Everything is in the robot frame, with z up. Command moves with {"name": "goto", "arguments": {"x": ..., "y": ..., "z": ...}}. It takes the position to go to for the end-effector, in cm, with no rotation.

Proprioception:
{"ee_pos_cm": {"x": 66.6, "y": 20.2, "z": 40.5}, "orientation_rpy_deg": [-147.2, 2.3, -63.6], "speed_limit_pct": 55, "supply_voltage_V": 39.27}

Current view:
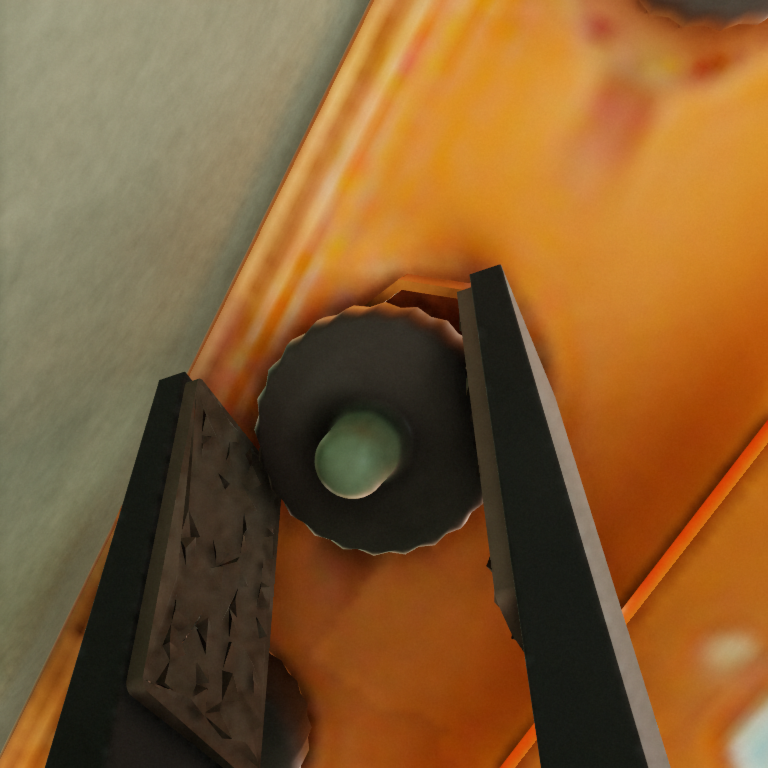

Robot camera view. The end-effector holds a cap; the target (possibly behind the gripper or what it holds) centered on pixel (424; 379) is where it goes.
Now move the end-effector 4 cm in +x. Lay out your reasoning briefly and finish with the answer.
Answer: Now at {"x": 66.6, "y": 20.2, "z": 40.5}
Move by {"x": 4.0, "y": 0.0, "z": 0.0}
x: 66.6 + 4.0 = 70.6
y: 20.2 + 0.0 = 20.2
z: 40.5 + 0.0 = 40.5
Answer: {"name": "goto", "arguments": {"x": 70.6, "y": 20.2, "z": 40.5}}
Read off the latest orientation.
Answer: [-147.2, 2.3, -63.6]
